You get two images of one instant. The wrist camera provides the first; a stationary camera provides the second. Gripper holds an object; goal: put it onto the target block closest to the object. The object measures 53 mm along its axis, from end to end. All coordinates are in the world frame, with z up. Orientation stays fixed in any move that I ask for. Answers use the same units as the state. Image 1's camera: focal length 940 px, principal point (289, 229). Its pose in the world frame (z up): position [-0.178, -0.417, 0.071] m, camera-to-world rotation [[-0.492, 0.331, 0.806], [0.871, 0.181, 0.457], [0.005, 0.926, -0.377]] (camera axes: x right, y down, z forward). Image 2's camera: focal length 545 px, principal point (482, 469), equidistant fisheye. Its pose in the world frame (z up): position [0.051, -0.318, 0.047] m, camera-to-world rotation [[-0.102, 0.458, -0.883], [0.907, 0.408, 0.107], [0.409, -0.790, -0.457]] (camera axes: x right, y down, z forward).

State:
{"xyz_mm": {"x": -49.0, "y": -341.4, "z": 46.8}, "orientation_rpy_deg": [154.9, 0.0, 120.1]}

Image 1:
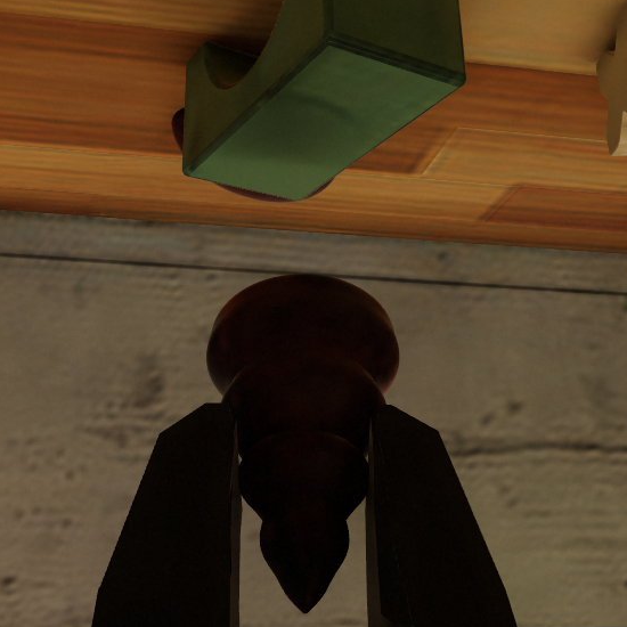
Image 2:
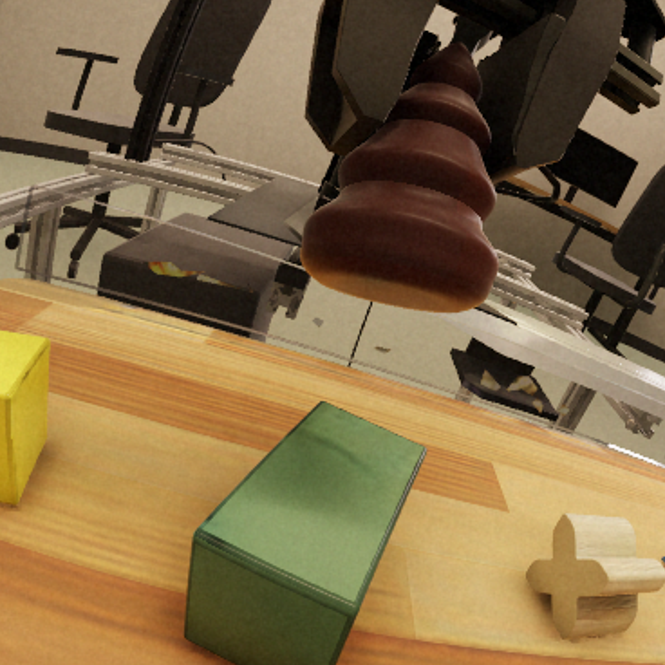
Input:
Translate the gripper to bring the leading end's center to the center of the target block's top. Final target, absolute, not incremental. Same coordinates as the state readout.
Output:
{"x": -49.8, "y": -339.3, "z": 8.0}
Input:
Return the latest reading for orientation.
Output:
[154.9, 0.0, 120.1]
